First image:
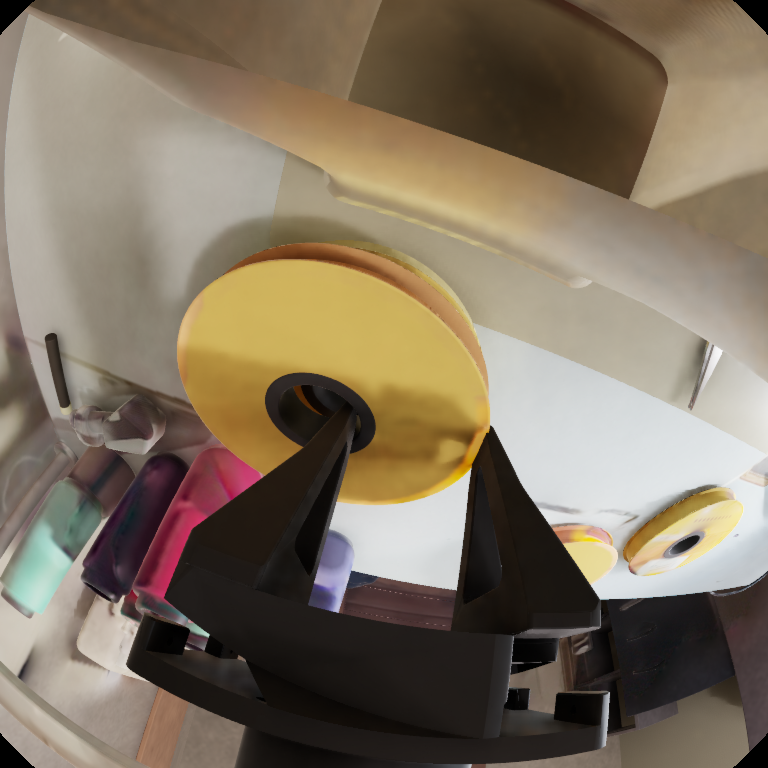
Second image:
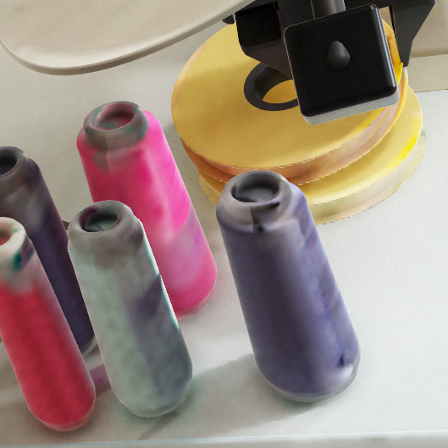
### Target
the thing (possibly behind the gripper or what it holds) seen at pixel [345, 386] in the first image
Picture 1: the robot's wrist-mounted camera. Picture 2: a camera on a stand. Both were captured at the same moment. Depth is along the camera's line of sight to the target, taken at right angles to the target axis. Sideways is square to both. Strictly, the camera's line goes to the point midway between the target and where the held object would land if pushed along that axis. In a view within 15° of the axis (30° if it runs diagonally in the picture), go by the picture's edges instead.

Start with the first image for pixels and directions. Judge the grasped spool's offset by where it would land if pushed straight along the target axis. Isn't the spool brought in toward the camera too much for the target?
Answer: Yes
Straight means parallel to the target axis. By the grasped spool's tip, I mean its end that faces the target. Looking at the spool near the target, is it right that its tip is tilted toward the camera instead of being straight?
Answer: Yes
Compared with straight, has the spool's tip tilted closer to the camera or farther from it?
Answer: Closer to the camera.
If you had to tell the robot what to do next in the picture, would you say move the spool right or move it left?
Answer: I'd say move it right.
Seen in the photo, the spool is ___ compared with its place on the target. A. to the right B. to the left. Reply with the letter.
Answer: B
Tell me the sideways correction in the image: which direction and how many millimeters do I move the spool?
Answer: Right, 5.2 mm
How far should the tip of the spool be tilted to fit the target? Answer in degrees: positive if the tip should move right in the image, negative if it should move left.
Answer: -1.8°
